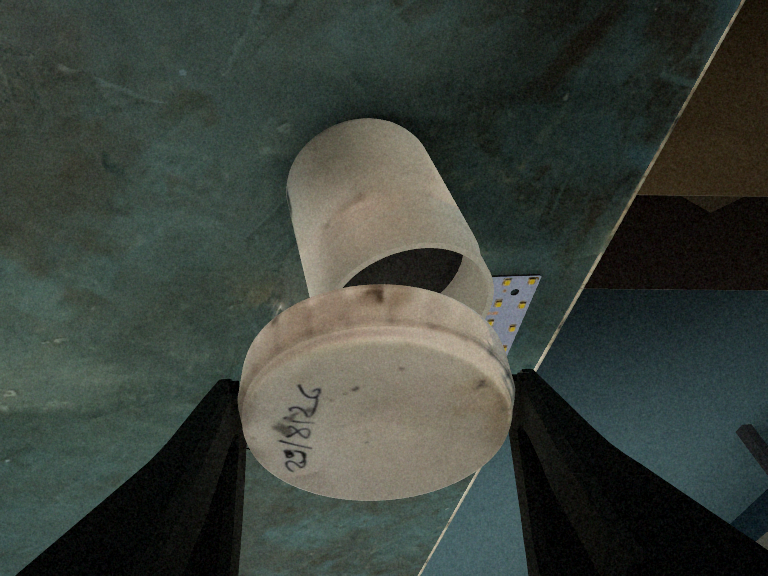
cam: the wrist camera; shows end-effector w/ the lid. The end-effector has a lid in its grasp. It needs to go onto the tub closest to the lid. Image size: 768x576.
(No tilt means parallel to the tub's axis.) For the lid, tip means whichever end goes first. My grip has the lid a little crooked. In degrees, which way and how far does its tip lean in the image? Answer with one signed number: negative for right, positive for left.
-11°
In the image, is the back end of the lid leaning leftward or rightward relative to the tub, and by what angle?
Leftward, 11°
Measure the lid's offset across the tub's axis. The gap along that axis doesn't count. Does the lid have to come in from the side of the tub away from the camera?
No
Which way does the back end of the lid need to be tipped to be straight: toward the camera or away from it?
The back end needs to be tipped away from the camera.
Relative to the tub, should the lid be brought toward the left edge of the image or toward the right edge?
It should be brought toward the right edge.
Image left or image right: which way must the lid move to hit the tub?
Image right
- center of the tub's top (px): (409, 312)
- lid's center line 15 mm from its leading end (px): (378, 430)
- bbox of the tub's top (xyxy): [321, 242, 493, 371]
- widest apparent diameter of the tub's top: 179 px
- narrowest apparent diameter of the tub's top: 118 px
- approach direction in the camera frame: [-0.25, -0.67, 0.70]
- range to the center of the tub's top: 20.1 cm
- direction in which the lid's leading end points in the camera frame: [-0.05, -0.68, 0.73]
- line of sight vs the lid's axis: 50°
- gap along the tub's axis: 34.7 mm
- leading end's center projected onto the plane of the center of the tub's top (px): (345, 281)
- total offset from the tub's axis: 25.1 mm
